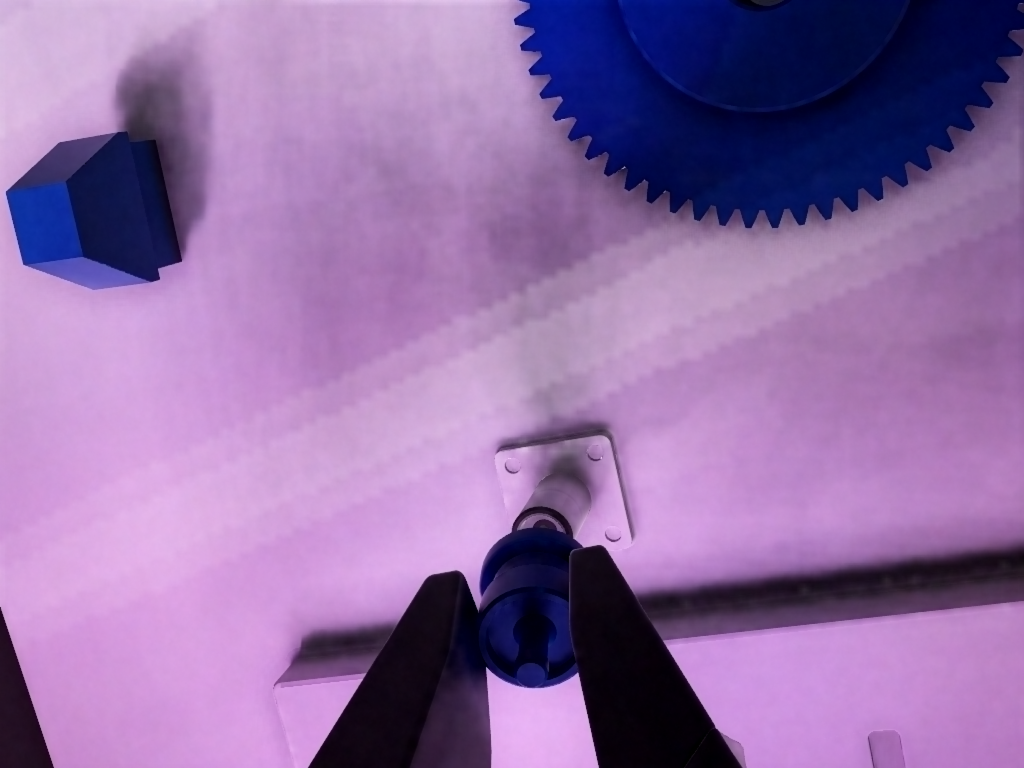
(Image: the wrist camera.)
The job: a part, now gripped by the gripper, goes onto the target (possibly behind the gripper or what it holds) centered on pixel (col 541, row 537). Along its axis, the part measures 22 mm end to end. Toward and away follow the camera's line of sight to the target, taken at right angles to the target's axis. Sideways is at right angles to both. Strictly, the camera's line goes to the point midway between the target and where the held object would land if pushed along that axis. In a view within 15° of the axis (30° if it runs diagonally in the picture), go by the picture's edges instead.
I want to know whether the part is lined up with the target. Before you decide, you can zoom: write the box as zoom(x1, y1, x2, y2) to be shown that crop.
zoom(370, 460, 640, 730)
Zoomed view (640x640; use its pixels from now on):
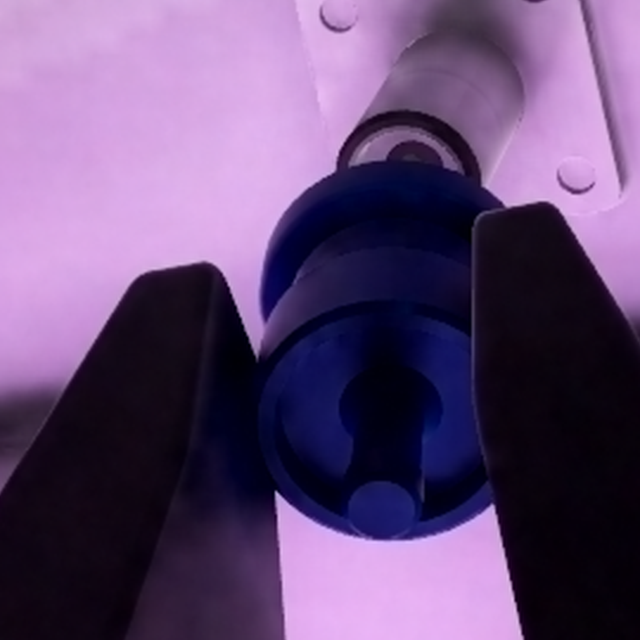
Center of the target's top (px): (406, 184)
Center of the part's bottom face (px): (399, 275)
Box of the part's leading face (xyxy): [263, 154, 536, 392]
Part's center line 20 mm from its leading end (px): (384, 483)
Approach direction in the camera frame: [0.23, -0.24, 0.94]
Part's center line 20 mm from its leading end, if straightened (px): (311, 444)
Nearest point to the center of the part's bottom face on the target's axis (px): (375, 240)
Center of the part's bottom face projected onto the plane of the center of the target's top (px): (429, 218)
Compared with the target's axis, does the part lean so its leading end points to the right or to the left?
Left
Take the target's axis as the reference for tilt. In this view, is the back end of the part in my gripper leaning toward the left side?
No
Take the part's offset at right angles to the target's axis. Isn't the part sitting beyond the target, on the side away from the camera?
Yes
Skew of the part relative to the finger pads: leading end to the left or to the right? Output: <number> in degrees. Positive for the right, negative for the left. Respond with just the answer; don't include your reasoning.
-0.9
